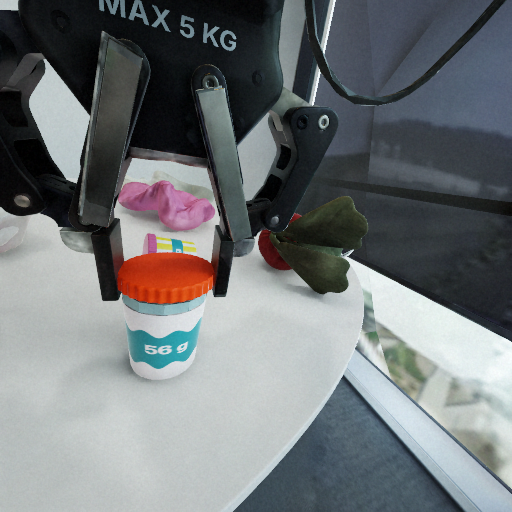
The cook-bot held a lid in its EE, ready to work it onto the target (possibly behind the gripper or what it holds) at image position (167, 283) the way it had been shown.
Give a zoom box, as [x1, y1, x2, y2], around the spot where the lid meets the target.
[90, 220, 270, 400]
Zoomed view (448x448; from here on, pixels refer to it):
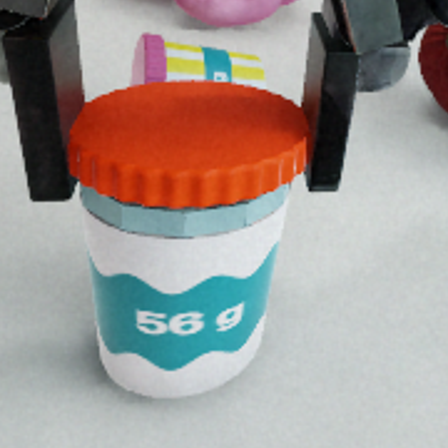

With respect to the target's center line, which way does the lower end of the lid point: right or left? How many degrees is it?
right, 1.4 degrees

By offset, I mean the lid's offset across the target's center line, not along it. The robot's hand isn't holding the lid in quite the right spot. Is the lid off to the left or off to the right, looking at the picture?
It's off to the right.
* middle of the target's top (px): (192, 157)
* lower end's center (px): (196, 149)
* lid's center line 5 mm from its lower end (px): (197, 129)
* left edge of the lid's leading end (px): (66, 151)
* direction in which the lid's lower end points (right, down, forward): [-0.13, 0.94, 0.33]
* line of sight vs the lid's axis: 63.8 degrees
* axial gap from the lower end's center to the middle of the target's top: 2 mm
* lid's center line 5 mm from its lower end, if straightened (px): (197, 129)
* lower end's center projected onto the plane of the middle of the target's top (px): (196, 155)
